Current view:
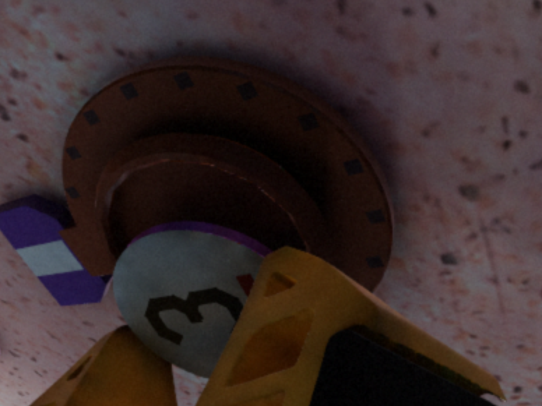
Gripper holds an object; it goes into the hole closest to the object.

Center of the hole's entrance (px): [201, 251]
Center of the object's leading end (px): [213, 304]
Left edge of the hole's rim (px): [104, 205]
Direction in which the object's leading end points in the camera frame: [0.38, -0.46, 0.80]
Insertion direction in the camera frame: [0.37, -0.53, 0.76]
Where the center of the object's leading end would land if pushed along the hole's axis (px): [223, 280]
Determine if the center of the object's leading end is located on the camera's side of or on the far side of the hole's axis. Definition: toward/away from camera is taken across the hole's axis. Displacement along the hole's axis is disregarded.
Far side
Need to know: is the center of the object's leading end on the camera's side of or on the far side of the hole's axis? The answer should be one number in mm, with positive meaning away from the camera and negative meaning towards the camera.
5.1
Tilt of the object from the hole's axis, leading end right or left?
Right
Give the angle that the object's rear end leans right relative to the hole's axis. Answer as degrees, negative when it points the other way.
-2
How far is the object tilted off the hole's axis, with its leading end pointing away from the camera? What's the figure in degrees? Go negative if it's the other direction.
4
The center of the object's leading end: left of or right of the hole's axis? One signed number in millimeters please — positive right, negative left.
6.4
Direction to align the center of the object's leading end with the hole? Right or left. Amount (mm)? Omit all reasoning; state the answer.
Left, 6.4 mm
